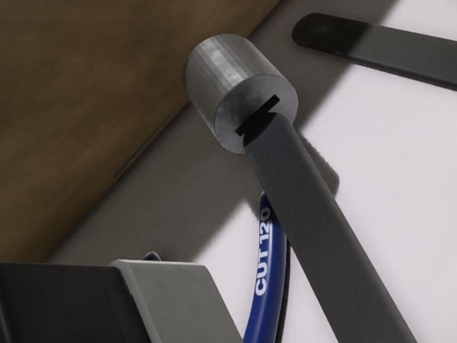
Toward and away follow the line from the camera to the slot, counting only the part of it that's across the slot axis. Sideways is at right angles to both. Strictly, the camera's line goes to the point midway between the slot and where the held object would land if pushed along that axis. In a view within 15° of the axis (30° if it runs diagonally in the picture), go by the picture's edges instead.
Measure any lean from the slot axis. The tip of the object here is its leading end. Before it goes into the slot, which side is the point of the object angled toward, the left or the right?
It's angled toward the right.

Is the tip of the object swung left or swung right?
It's swung right.

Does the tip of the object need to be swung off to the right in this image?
No.

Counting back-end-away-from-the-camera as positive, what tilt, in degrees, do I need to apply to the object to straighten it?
-10 degrees

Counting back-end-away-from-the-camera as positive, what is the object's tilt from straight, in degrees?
10 degrees

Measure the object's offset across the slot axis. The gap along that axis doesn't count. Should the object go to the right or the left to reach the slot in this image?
The right

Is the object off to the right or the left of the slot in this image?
The left

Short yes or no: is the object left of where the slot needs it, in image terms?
Yes
